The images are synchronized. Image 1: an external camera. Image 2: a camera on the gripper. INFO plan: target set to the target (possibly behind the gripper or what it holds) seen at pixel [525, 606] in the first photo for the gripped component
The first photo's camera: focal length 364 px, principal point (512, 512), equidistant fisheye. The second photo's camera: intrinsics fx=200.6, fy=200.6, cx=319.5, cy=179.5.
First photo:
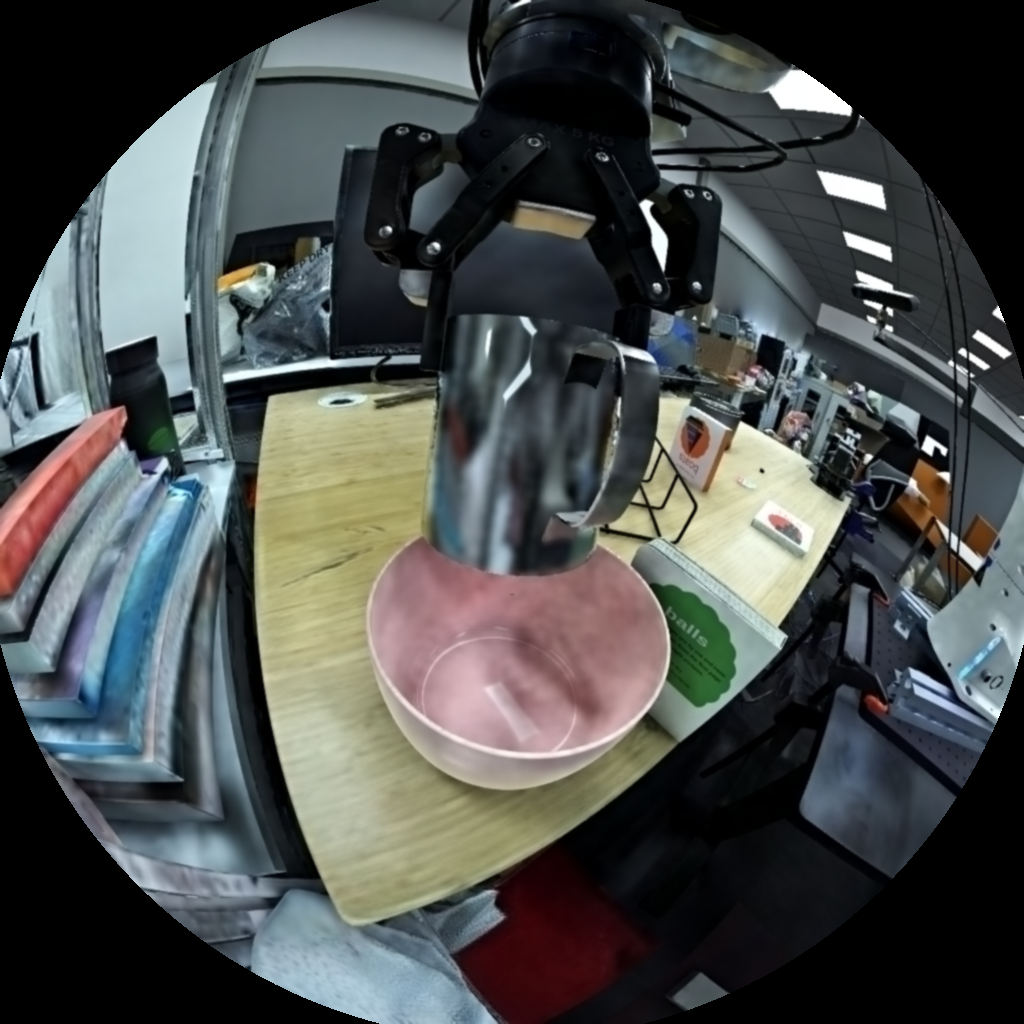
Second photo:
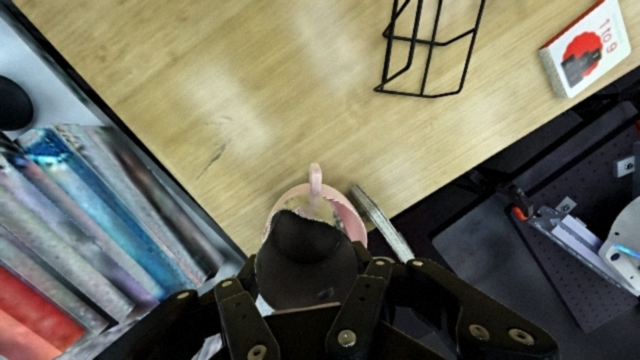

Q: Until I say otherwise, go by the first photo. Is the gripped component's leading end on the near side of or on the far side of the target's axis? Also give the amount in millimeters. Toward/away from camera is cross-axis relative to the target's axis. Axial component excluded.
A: Far side, 29 mm
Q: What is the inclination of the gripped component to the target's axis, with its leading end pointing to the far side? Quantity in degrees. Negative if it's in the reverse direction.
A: -11
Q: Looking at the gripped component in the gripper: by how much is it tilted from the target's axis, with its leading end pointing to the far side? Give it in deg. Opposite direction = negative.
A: -11
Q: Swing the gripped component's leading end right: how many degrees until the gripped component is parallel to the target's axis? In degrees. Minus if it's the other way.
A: -2
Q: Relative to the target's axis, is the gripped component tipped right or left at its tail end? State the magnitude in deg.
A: Left, 2°
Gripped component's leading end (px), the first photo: (509, 528)
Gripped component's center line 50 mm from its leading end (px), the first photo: (524, 414)
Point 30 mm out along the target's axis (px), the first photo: (540, 549)
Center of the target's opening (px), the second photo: (315, 246)
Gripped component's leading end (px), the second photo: (307, 229)
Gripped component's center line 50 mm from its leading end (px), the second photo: (307, 248)
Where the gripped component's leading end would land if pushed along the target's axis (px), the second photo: (306, 222)
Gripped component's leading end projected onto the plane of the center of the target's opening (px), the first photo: (504, 553)
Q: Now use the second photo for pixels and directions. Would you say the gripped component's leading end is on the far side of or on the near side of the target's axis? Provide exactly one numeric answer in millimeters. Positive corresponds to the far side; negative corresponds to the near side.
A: -31
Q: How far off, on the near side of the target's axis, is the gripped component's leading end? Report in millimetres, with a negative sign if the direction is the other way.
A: +31
